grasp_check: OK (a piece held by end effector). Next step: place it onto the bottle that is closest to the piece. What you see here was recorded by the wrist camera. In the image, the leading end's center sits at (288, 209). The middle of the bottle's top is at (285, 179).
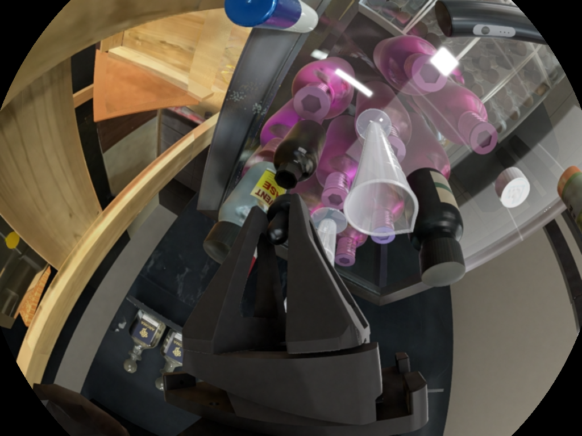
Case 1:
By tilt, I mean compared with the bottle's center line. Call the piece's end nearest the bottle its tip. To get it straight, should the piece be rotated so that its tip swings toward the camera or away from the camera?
Toward the camera

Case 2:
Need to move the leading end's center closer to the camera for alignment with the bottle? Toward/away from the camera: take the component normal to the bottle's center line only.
Yes

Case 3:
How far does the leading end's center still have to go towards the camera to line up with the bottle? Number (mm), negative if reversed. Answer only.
2

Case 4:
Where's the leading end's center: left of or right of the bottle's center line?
Right

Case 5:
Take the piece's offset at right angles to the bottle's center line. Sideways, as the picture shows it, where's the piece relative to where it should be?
Too far right

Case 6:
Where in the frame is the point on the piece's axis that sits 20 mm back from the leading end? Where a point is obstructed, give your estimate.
(281, 224)

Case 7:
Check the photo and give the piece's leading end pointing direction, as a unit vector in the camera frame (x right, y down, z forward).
[0.17, -0.44, 0.88]

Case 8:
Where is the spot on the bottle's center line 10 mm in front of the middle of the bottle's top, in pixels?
(281, 188)

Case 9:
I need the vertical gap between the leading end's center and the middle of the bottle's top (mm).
22

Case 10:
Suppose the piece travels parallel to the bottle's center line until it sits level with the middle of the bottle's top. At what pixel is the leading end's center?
(297, 187)

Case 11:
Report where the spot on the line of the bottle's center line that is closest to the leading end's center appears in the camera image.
(274, 201)

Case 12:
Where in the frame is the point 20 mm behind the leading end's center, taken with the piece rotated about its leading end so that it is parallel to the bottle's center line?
(278, 233)
